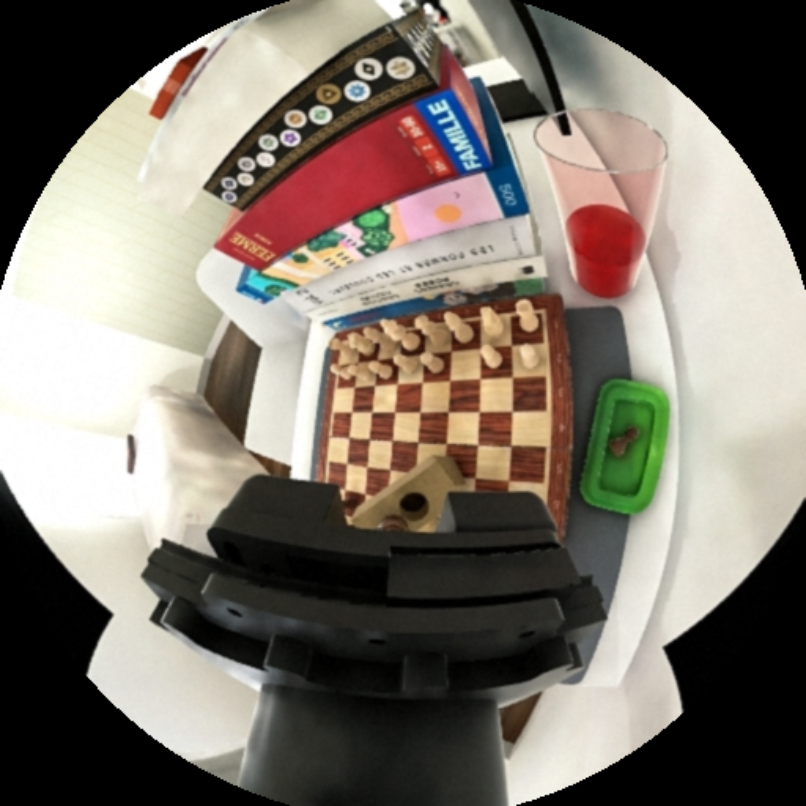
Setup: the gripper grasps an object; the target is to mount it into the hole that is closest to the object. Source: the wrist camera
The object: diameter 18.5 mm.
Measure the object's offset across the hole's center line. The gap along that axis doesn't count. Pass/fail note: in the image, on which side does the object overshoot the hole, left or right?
Left
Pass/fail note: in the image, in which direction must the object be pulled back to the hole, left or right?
Right
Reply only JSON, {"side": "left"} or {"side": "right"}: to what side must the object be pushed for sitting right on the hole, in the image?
{"side": "right"}
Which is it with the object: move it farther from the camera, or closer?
Move it closer to the camera, 9.4 mm.
